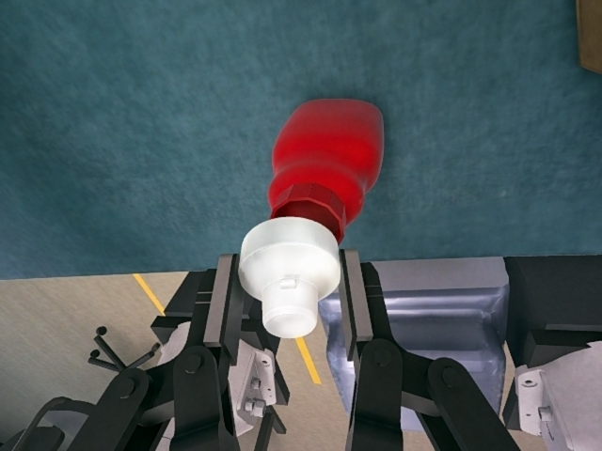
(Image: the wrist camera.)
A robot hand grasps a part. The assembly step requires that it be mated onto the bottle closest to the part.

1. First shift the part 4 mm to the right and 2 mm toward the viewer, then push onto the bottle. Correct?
Not yet. Tilt the part's back end 13 deg to the left and 4 deg toward the viewer, pivoting on its leading end. Then make that move, and slide it straight on.

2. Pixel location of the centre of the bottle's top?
(305, 229)

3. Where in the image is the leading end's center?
(290, 251)

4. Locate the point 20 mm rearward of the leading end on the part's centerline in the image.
(290, 289)

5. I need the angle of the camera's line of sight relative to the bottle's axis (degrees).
39 deg

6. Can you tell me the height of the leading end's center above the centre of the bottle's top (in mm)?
14 mm

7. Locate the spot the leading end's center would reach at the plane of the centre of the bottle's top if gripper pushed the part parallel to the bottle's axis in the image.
(296, 231)

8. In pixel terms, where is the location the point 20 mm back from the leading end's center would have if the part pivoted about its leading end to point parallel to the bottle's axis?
(278, 285)

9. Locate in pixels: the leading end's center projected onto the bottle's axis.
(299, 249)
